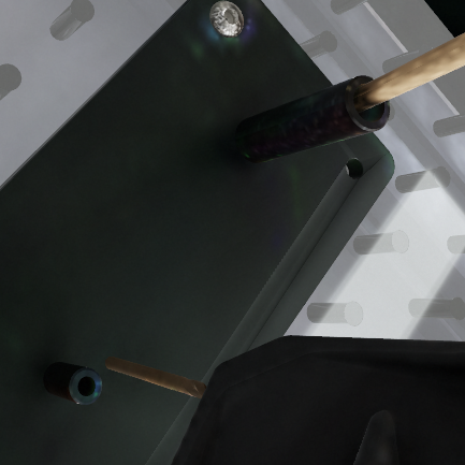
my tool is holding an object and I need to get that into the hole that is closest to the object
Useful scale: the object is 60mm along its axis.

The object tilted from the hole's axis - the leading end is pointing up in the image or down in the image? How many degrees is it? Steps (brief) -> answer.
Leading end at (110, 362)
30 mm back along its center line: (193, 388)
If it were straight, that would be at (192, 377)
The difference has a component of 10.4 px down in the image
At about 7.1 px/mm, that's 10.4 / 7.1 = 1.5 mm
Its rear end leans asin(1.5 / 30) = 3° that way, so its leading end points up in the image
So: up, 3°
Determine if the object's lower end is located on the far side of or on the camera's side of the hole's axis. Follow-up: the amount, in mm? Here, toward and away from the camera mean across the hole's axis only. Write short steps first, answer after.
Leading end at (110, 362), hole at (86, 386)
Gap along the axis ≈ 0.3 mm
Pushed straight in, it lands at (109, 362)
Its miss has a component of 17.7 px away from the camera
Scale that way ≈ 5.06 px/mm
Offset = 17.7 / 5.06 = 3.5 mm
So: far side, 3.5 mm
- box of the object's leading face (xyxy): [104, 356, 115, 368]
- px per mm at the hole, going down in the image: 5.9
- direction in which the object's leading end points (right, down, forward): [-0.40, 0.15, 0.90]
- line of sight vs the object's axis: 25°
